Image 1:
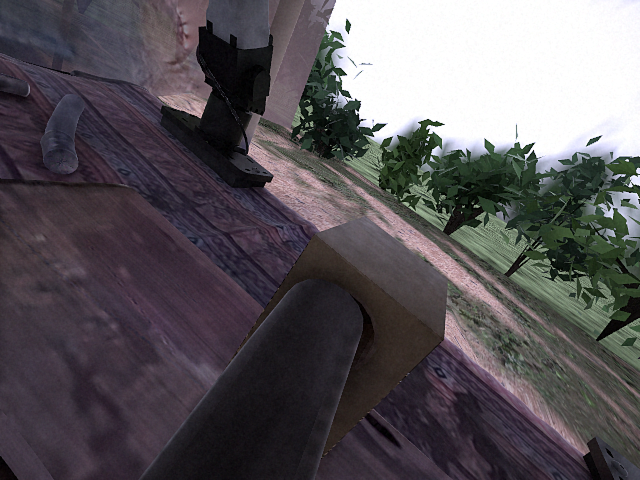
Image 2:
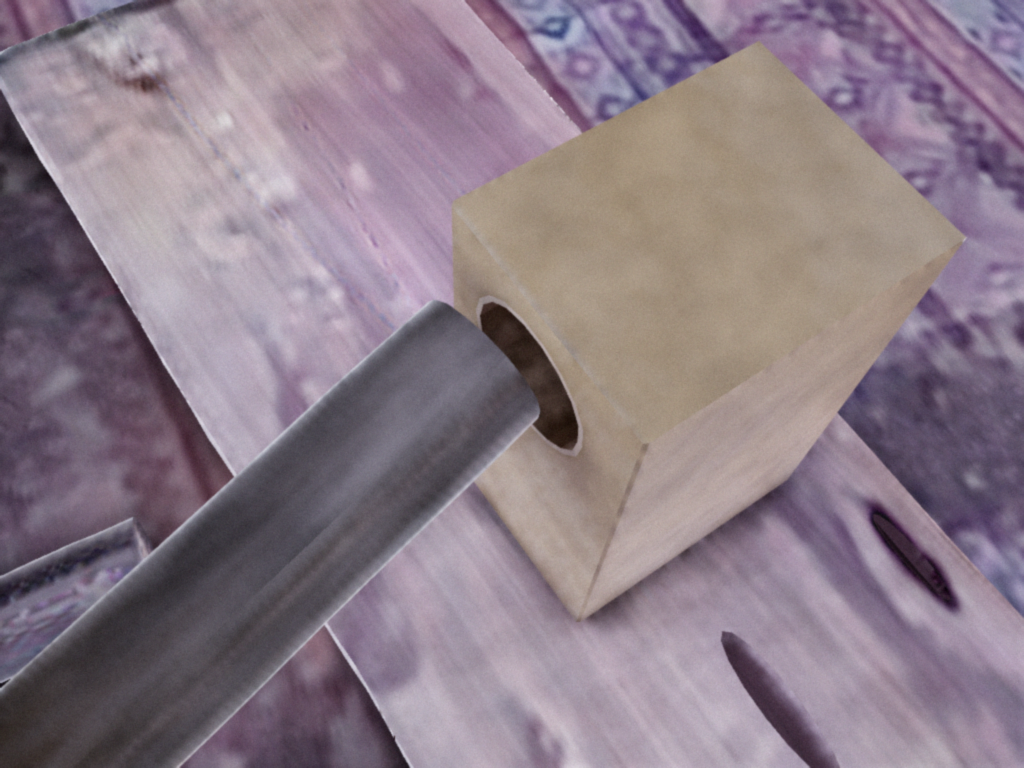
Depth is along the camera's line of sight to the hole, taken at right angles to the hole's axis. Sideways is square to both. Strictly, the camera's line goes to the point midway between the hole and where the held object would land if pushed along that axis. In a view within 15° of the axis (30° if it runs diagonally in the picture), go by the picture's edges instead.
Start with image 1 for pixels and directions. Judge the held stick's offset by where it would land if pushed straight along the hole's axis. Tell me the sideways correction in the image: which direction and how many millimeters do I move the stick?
Right, 4.4 mm
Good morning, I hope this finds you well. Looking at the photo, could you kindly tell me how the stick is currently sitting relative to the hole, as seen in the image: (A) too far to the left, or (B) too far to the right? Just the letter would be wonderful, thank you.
A
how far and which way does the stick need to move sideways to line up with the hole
4.4 mm right
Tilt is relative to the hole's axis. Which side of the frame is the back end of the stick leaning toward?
Right
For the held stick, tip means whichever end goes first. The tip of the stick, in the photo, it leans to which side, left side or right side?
left
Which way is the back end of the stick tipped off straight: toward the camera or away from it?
The back end is tipped away from the camera.
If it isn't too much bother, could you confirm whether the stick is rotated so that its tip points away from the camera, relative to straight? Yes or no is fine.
No
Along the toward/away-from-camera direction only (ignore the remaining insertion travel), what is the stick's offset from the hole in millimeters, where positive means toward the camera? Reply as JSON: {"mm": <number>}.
{"mm": 3.8}
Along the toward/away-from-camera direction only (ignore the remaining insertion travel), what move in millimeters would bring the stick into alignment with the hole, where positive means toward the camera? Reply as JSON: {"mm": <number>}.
{"mm": -3.8}
